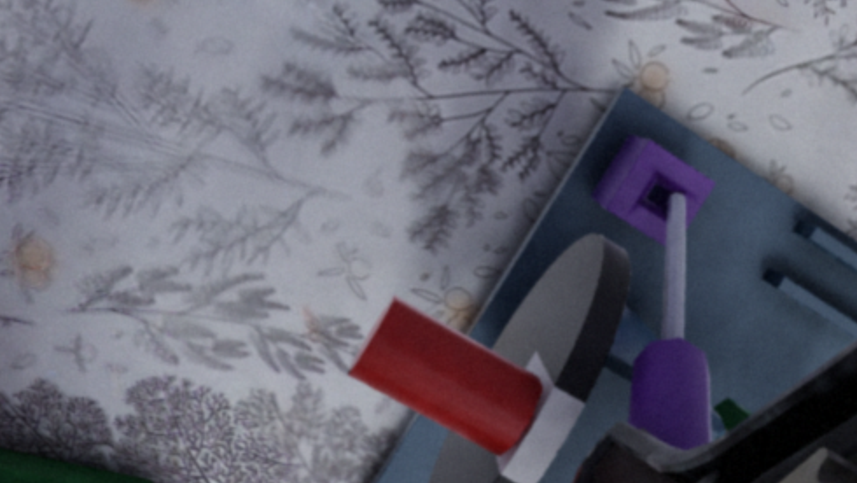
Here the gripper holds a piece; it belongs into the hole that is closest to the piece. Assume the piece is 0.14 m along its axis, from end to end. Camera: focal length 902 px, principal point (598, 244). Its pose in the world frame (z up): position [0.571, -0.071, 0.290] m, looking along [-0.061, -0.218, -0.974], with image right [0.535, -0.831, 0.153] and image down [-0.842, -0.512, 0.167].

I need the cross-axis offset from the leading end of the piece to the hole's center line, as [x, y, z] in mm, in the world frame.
[-1.8, 1.2, 0.0]

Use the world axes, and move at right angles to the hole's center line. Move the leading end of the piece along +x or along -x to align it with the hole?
-x

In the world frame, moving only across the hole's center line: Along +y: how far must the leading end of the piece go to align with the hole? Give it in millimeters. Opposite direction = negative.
1.2

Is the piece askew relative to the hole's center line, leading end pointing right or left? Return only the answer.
right

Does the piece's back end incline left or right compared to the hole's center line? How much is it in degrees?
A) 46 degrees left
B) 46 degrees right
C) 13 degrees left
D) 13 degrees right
C

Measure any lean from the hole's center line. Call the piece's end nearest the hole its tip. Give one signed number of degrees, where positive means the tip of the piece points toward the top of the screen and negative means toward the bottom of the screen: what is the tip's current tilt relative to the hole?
20

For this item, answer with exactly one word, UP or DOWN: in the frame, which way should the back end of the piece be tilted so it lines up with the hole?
UP

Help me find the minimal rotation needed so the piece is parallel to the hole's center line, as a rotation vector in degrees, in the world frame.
[1, 24, 0]

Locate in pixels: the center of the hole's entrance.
(661, 196)

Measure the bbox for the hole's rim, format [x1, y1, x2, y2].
[637, 171, 685, 220]

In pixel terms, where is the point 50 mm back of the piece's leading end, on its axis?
(674, 284)

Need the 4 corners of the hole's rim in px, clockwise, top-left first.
(656, 171), (685, 190), (666, 220), (637, 201)

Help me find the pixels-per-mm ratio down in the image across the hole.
3.1

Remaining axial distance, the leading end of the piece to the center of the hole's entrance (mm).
Hard to tell from nearly end-on: probably 3 to 33 mm. A look from the side would help.

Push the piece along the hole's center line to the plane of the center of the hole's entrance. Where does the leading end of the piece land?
(667, 193)
